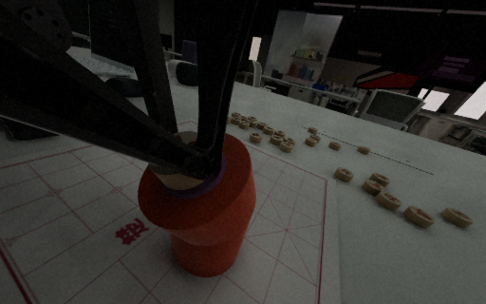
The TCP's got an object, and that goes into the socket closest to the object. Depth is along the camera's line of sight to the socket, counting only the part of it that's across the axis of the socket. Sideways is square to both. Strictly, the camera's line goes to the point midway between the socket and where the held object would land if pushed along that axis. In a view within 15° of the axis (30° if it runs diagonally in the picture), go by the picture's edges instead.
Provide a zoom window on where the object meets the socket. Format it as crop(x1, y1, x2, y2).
crop(110, 80, 240, 210)
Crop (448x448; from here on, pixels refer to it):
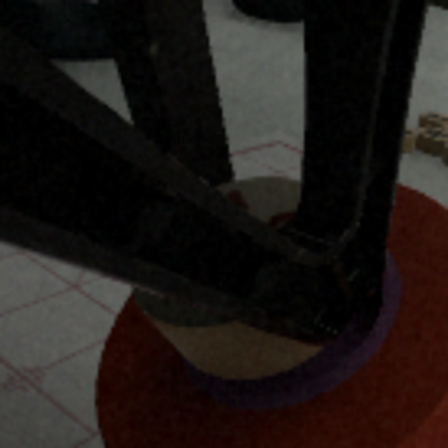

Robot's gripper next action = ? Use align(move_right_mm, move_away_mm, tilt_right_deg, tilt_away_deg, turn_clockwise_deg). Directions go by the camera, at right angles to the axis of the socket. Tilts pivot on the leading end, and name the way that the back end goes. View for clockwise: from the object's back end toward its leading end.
align(2.2, 1.3, -2, 1, 0)
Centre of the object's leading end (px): (270, 301)
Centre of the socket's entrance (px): (292, 304)
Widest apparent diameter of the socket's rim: 198 px
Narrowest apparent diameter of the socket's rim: 138 px
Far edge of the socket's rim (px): (256, 252)
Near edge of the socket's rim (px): (335, 367)
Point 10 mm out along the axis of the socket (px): (264, 260)
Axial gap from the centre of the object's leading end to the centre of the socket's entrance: 4.0 mm
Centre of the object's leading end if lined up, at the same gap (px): (281, 287)
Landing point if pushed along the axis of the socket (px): (282, 318)
